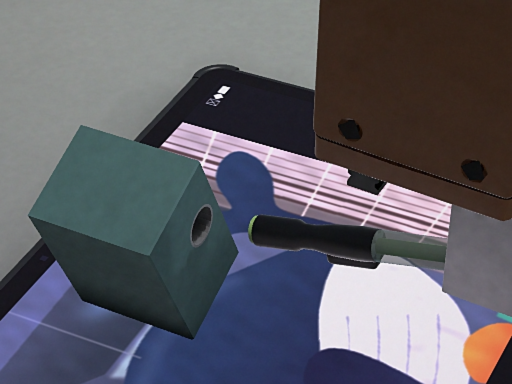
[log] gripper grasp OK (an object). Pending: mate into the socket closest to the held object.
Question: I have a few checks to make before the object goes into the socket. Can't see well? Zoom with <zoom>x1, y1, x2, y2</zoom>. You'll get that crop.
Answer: <zoom>160, 110, 360, 310</zoom>
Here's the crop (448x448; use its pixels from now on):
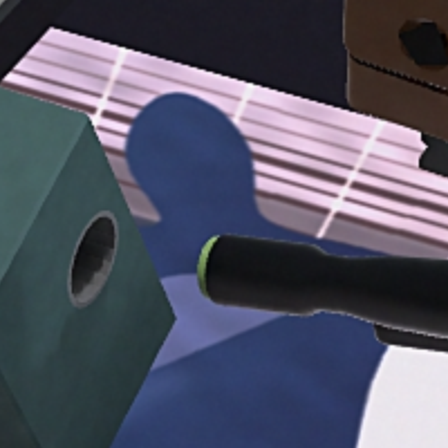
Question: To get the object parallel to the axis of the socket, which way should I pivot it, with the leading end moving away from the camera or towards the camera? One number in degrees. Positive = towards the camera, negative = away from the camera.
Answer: 9
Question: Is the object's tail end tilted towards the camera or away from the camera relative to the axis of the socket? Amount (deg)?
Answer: towards, 9°
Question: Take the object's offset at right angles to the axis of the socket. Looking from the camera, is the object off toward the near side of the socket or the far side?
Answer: Far side
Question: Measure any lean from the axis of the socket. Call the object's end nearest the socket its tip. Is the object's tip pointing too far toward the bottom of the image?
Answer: Yes
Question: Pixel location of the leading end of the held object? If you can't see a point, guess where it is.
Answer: (214, 268)
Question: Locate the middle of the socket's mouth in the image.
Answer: (93, 259)
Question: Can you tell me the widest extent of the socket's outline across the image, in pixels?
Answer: 90 px
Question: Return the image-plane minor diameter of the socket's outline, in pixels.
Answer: 36 px
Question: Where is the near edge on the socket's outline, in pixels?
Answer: (75, 253)
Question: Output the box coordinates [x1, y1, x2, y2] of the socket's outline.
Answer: [71, 216, 115, 302]
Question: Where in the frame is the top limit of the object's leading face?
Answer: (220, 233)
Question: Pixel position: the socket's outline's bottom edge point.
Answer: (79, 302)
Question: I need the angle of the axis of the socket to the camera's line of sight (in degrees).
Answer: 66°
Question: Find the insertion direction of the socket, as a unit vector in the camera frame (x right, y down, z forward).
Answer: [-0.88, -0.27, 0.38]
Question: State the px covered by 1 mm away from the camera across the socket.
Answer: 3.1
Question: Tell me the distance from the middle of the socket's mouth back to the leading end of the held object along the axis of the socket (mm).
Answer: 14.7 mm
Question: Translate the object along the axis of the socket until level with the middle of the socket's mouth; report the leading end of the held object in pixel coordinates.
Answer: (116, 237)
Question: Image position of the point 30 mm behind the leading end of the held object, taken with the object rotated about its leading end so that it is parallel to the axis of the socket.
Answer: (421, 334)
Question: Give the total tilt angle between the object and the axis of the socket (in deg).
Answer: 13°
